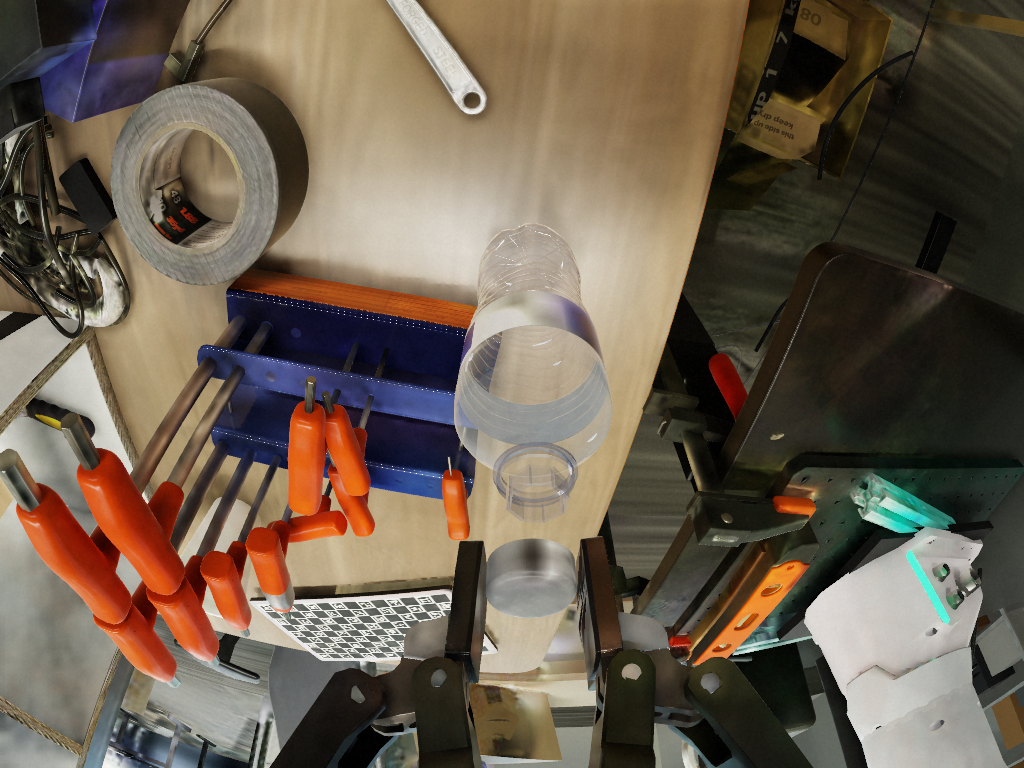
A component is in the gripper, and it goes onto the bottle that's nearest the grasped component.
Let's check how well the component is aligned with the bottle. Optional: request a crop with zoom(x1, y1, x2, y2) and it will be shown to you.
zoom(400, 440, 600, 640)
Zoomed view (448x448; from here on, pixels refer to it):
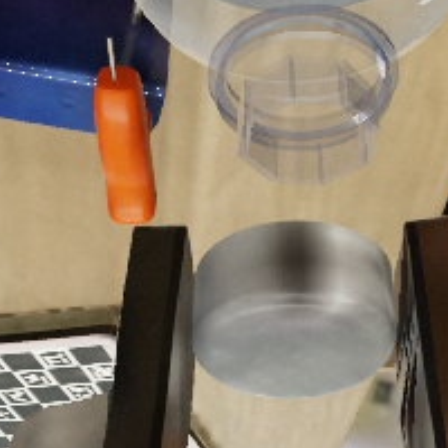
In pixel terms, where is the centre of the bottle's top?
(308, 142)
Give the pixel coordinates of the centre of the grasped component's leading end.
(293, 280)
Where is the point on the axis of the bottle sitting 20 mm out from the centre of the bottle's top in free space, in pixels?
(314, 252)
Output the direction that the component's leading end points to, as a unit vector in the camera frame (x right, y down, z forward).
[0.01, -0.58, 0.82]
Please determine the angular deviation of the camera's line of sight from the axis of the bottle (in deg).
50
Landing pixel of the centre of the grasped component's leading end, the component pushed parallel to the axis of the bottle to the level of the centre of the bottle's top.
(288, 134)
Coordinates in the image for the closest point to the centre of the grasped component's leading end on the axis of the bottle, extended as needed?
(316, 288)
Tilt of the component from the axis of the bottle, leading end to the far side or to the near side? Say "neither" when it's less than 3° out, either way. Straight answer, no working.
neither
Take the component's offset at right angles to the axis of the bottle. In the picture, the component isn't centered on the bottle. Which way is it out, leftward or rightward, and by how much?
Leftward, 2.9 mm
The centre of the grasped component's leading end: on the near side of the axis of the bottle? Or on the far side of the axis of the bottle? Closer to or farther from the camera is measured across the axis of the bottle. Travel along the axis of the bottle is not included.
near side
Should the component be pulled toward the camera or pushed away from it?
pushed
